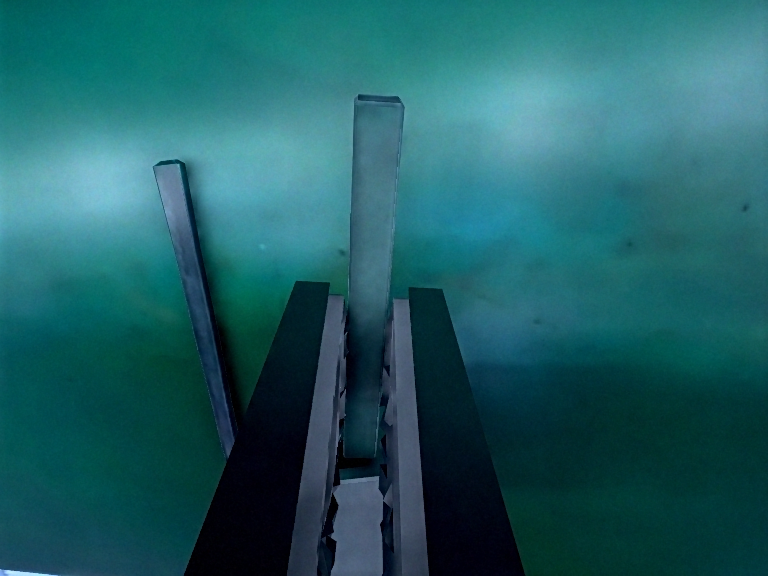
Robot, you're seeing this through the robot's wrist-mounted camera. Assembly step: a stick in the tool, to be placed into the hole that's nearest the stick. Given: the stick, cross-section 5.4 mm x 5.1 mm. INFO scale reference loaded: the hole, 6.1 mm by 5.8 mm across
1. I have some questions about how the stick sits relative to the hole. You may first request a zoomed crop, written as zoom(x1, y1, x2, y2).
zoom(230, 240, 460, 470)
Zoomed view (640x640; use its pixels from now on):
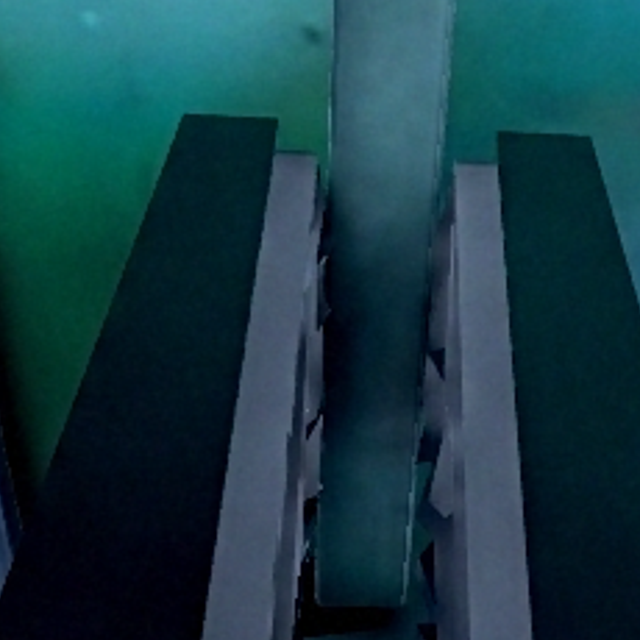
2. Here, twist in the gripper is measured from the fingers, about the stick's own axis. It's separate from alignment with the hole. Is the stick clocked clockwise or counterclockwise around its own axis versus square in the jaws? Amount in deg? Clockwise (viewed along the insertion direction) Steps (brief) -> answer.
Across its leading end, its midline runs from (315, 571) to (404, 572)
Square in the fingers, that would run from (315, 570) to (404, 573)
So it's rolled about 2° counterclockwise
So: 2 deg counterclockwise
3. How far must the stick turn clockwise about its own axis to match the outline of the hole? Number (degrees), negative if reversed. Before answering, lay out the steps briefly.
Across its leading end, its midline runs from (315, 571) to (404, 572)
Matched to the hole, that would run from (315, 570) to (404, 573)
So it's rolled about 2° counterclockwise
So: 2
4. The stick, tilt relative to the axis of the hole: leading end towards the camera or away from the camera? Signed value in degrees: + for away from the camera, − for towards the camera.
16
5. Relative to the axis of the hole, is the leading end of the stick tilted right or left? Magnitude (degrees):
8 deg left
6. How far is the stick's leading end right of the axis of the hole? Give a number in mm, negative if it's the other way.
1.9
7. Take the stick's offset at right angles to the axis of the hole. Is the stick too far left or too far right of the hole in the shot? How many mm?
Right, 1.9 mm
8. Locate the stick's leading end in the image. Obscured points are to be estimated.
(360, 572)
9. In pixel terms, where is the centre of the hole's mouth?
(330, 593)
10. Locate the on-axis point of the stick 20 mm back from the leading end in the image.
(376, 292)
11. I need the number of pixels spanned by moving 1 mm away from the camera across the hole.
10.3
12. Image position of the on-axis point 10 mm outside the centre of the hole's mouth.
(306, 437)
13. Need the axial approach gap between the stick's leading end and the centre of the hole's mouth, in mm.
1.1
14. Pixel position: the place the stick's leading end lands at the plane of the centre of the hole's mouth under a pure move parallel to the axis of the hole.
(362, 588)
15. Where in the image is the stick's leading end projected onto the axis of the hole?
(328, 576)
